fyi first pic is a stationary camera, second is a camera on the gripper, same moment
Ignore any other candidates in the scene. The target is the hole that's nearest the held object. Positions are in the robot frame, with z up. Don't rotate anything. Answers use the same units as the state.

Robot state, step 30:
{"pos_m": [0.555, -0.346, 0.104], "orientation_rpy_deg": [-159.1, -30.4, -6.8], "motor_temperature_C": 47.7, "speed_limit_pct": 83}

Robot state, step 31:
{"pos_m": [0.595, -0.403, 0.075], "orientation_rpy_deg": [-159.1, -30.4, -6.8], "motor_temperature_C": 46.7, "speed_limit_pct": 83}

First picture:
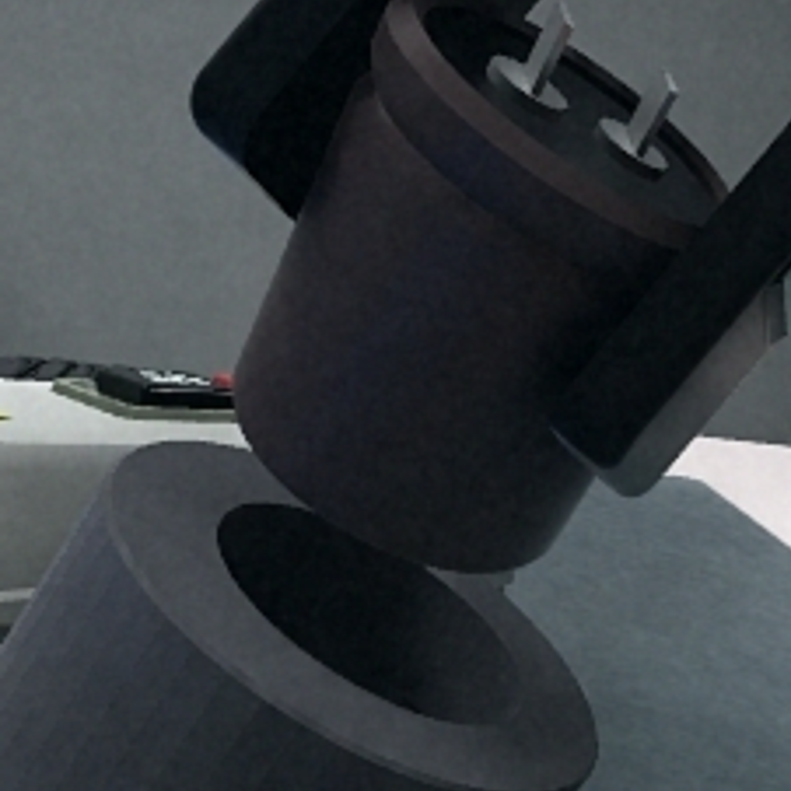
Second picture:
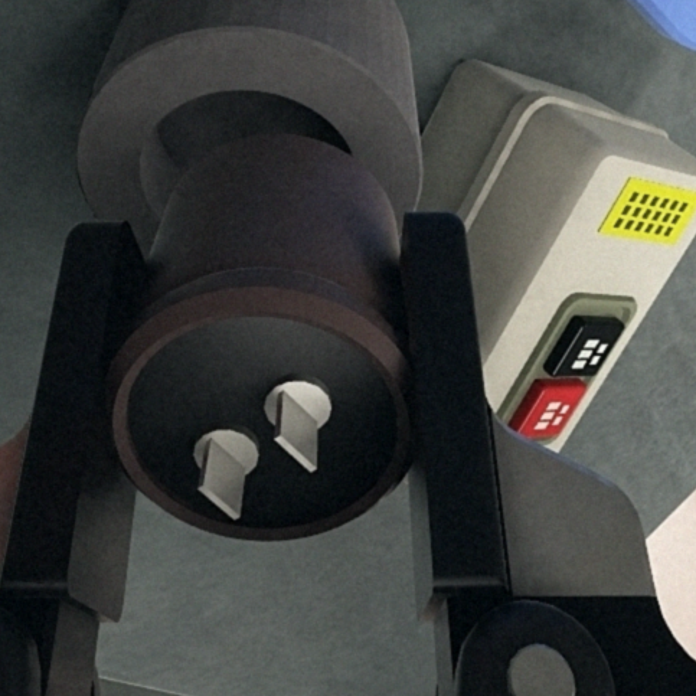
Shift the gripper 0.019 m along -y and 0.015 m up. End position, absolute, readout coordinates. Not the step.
[0.595, -0.422, 0.090]
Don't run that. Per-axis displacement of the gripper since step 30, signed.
[0.040, -0.057, -0.029]
